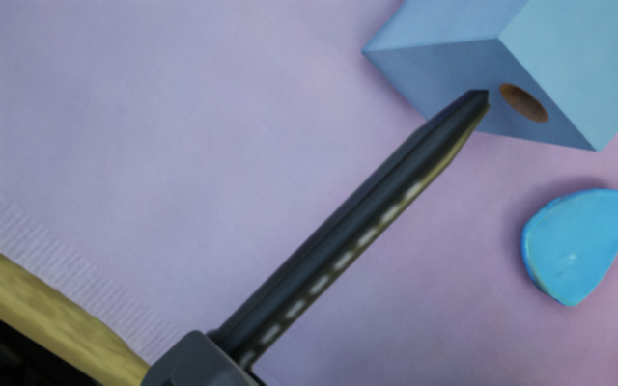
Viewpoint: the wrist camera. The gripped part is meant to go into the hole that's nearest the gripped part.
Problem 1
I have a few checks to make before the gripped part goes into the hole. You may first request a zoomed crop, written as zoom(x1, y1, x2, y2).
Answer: zoom(310, 0, 580, 270)
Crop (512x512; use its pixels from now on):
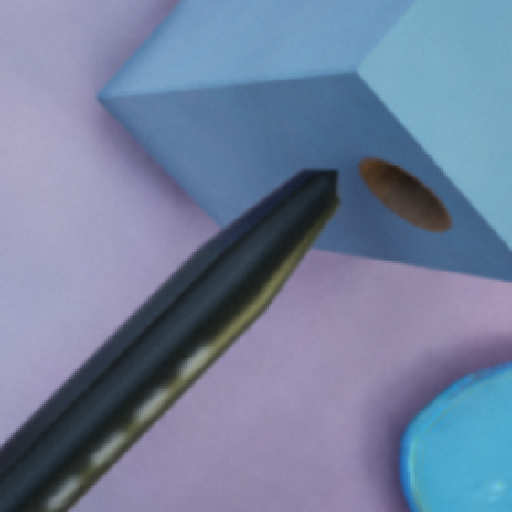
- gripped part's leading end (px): x=337, y=169
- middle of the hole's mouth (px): x=404, y=195
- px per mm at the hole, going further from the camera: 3.1
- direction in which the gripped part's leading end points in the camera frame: [0.70, -0.71, -0.01]
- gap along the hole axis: 3.6 mm
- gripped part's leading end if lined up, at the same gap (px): x=383, y=219
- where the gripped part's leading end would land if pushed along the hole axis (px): x=359, y=145

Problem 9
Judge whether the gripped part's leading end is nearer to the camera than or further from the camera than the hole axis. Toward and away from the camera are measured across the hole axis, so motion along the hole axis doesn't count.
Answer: nearer

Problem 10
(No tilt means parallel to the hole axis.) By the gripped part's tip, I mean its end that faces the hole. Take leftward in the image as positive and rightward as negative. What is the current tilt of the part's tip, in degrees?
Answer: -3°

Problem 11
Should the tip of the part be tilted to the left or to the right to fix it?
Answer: The tip should be tilted to the left.

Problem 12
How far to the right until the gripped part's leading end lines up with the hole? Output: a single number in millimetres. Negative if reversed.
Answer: 7.4

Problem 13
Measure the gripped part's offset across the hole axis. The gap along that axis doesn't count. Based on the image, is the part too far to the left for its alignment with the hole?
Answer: Yes

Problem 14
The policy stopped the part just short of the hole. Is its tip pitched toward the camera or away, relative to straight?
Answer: Its tip is pitched toward the camera.

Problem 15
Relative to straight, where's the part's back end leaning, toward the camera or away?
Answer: It's leaning away from the camera.
